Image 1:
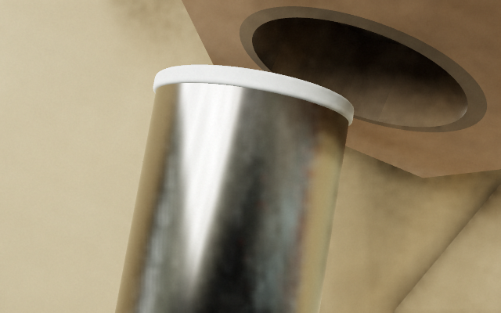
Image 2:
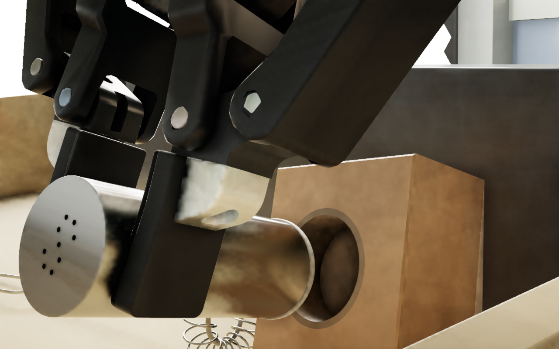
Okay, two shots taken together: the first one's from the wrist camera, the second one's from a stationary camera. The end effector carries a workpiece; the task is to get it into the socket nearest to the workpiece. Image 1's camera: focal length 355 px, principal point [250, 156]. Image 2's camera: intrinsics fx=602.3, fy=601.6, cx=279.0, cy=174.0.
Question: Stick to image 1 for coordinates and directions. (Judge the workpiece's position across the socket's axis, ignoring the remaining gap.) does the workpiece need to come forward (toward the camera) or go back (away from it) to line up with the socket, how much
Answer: forward, 3.0 mm

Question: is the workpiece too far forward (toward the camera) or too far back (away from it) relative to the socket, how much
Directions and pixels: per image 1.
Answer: too far back, 3.0 mm

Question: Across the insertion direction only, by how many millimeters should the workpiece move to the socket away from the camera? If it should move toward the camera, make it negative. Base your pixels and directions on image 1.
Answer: -3.0 mm

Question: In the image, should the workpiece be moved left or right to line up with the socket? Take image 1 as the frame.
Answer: Right

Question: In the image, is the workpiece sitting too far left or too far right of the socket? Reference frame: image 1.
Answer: Left

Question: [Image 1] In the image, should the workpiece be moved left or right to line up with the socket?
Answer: Right

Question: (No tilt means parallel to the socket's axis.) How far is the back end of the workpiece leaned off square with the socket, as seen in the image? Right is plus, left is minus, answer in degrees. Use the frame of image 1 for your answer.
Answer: 14°

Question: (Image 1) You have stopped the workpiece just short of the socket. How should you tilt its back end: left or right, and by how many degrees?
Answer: Left, 14°
